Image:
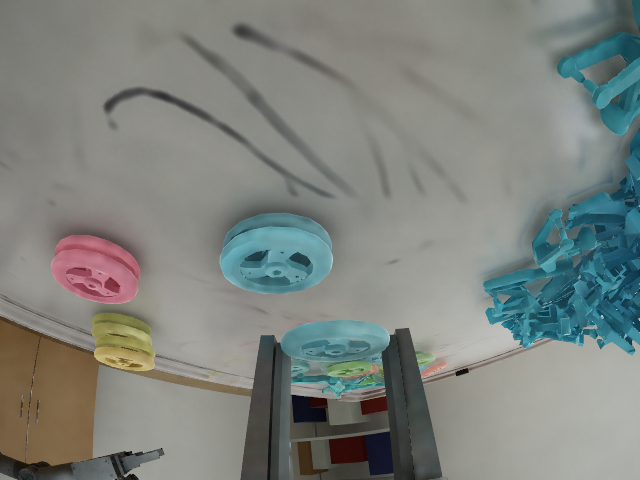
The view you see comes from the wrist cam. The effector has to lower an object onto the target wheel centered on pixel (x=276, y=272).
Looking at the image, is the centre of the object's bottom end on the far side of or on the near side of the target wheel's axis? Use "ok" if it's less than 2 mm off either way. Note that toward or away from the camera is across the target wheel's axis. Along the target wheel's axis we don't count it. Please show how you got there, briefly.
Leading end at [334, 335], target wheel at [276, 272]
Gap along the axis ≈ 14.4 mm
Pushed straight on, it lands at [329, 290]
Its miss has a component of 21.9 px to the far side
Scale that way ≈ 1.62 px/mm
Offset = 21.9 / 1.62 = 13.5 mm
=> Far side
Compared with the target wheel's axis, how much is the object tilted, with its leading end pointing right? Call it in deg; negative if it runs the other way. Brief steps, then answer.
Leading end at [334, 335]
10 mm back along its center line: [336, 369]
If it were straight, that would be at [338, 369]
The difference has a component of 2.5 px left
At about 3.66 px/mm, that's 2.5 / 3.66 = 0.7 mm
Its back end leans asin(0.7 / 10) = 4° that way, so its leading end points right
=> 4
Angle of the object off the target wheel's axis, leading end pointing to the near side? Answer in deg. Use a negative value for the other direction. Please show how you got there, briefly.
If it were straight, the object would be seen about 72° from end-on
It's seen about 72° from end-on
Its back end leans 72 - 72 = 0°
=> 0
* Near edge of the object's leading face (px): [337, 316]
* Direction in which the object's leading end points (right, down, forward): [-0.03, -0.83, 0.56]
